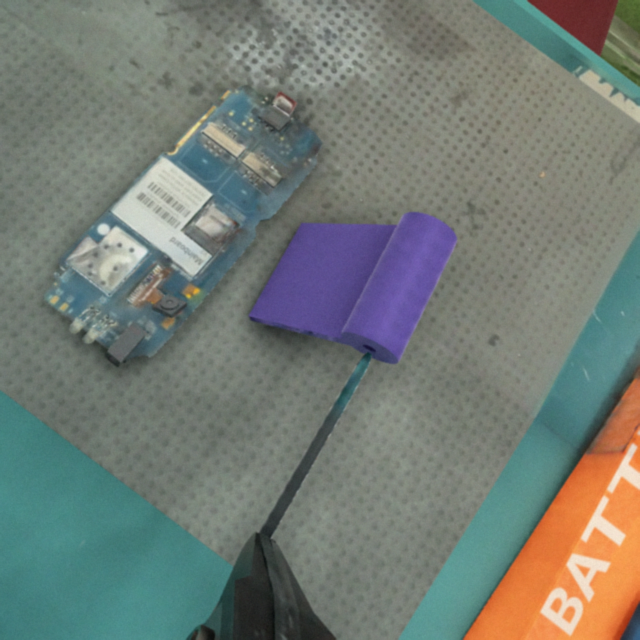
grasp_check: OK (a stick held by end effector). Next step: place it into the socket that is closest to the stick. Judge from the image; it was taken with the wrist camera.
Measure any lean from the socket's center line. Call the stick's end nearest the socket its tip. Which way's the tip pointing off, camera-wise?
Away from the camera.
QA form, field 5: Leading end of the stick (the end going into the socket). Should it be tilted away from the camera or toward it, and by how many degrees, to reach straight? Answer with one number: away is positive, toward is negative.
-5°
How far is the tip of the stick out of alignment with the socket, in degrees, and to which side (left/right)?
3 degrees, right
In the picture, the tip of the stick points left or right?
right
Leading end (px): (369, 353)
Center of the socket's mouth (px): (369, 348)
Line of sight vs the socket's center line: 75°
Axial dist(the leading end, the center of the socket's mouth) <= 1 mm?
Yes
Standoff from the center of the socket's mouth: 0.0006 m
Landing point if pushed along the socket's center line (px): (370, 352)
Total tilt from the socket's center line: 5°
